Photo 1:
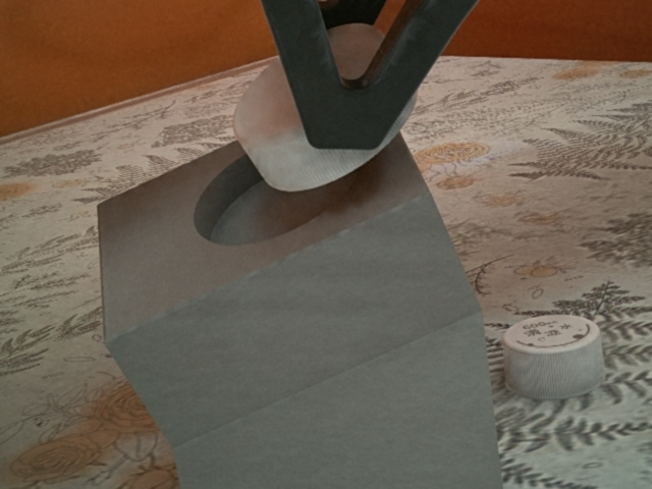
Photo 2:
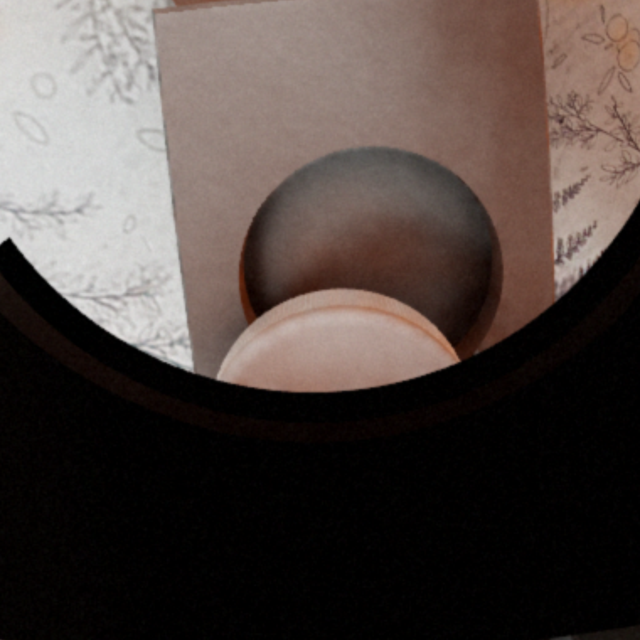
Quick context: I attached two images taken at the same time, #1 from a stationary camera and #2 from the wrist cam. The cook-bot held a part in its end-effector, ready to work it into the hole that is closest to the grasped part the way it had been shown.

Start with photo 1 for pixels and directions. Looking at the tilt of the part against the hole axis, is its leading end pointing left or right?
right
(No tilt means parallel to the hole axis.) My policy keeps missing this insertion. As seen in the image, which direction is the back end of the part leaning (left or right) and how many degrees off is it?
Left, 8 degrees
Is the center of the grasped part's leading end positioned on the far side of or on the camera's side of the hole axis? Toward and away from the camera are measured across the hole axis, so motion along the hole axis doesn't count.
camera's side
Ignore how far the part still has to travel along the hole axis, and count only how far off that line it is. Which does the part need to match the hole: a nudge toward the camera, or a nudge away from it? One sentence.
It needs a nudge away from the camera.
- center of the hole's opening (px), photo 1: (277, 184)
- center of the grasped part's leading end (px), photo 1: (338, 128)
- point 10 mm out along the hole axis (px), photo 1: (259, 150)
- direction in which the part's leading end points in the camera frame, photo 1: [0.51, 0.69, 0.51]
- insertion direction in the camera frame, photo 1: [0.38, 0.75, 0.53]
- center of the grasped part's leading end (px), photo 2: (341, 416)
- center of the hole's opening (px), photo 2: (372, 280)
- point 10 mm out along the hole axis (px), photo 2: (376, 297)
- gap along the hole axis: 10.1 mm
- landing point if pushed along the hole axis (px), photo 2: (339, 391)
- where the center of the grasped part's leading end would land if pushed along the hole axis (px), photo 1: (355, 164)
